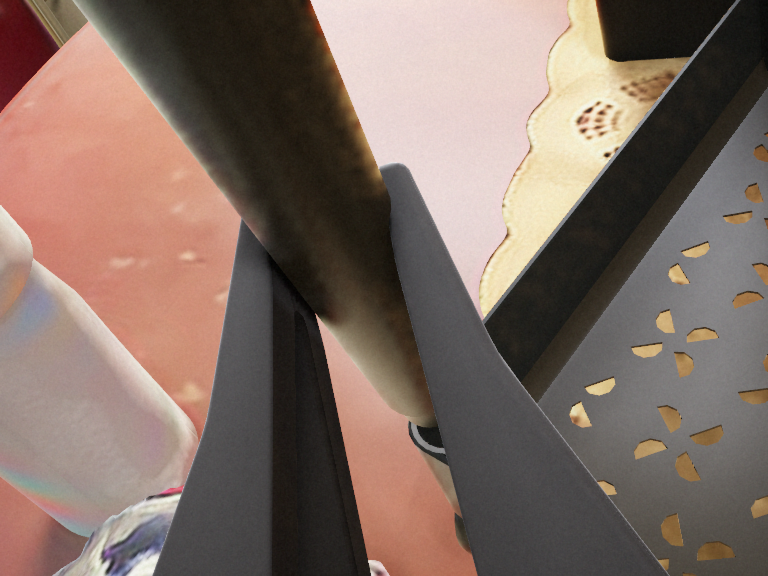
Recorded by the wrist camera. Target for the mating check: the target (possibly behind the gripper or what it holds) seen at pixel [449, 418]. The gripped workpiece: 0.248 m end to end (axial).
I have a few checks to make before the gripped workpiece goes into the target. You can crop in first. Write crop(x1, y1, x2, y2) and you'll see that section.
crop(310, 270, 560, 520)
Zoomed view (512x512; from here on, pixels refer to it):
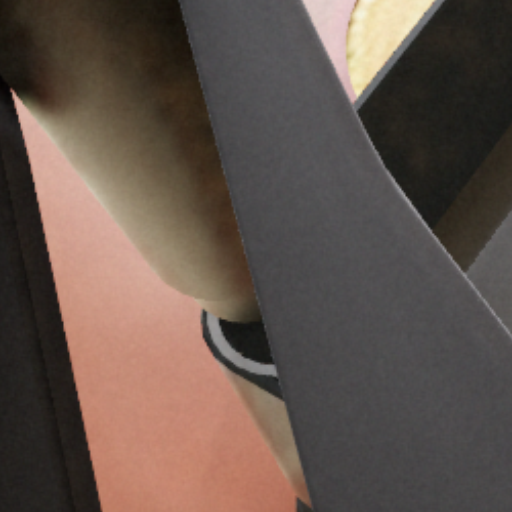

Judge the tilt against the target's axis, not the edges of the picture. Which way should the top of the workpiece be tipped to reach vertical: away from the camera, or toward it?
away

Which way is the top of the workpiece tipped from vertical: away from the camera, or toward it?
toward

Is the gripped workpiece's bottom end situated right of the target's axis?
No

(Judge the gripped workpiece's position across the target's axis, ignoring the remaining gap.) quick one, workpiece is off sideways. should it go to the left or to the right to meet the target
to the right

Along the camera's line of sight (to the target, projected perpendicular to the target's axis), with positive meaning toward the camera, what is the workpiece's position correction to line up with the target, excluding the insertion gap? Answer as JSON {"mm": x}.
{"mm": 3.9}

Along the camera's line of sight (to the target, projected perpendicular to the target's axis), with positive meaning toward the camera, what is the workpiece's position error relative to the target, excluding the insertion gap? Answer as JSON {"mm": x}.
{"mm": -3.9}
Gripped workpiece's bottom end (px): [245, 260]
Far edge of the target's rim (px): [262, 254]
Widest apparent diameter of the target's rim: 132 px
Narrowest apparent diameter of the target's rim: 110 px
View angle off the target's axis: 34°
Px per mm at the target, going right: 9.4
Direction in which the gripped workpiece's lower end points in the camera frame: [0.19, 0.36, 0.92]
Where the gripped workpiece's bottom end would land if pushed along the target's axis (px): [256, 283]
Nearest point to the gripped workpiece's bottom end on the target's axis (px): [275, 281]
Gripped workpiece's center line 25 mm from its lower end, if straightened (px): [182, 121]
